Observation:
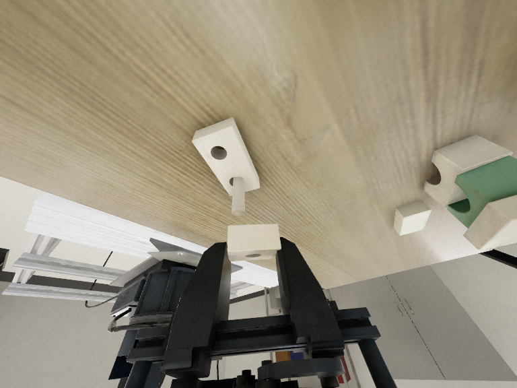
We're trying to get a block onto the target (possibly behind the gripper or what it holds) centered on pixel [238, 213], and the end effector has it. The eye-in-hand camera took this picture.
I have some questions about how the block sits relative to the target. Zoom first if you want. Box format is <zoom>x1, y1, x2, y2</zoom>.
<zoom>190, 180, 290, 280</zoom>
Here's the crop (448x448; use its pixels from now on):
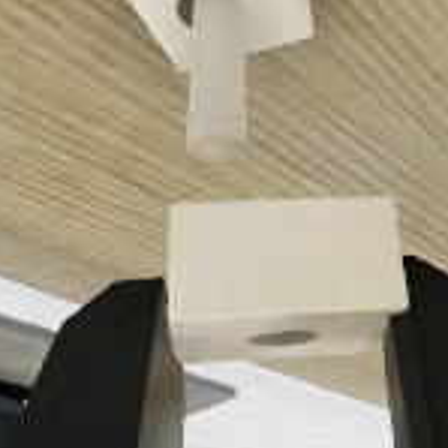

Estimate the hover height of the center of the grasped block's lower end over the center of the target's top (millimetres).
13.4 mm

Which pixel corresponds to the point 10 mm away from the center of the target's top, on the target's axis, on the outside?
(216, 203)

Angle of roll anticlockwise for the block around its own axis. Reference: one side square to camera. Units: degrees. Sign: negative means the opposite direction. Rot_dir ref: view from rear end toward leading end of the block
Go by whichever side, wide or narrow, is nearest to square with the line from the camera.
-5

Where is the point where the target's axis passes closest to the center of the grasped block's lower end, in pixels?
(215, 223)

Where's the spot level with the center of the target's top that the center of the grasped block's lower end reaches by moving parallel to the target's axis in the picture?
(272, 159)

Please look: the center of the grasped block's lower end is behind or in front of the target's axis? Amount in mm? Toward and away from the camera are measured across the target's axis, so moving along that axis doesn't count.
Behind, 3.4 mm

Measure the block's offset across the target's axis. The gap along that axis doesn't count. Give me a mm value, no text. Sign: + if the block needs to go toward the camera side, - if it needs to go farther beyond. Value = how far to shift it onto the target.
3.4

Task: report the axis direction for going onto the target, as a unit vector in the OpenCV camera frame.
[-0.07, -0.73, 0.68]

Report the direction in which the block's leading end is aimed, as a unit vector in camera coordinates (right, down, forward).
[-0.08, -0.85, 0.53]

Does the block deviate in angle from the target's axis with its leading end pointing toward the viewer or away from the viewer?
Toward

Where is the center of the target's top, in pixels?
(216, 148)

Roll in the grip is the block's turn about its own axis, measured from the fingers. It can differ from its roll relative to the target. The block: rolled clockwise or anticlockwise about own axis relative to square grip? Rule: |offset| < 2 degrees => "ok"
Clockwise

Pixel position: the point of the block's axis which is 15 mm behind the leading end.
(282, 339)

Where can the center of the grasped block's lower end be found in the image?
(276, 233)
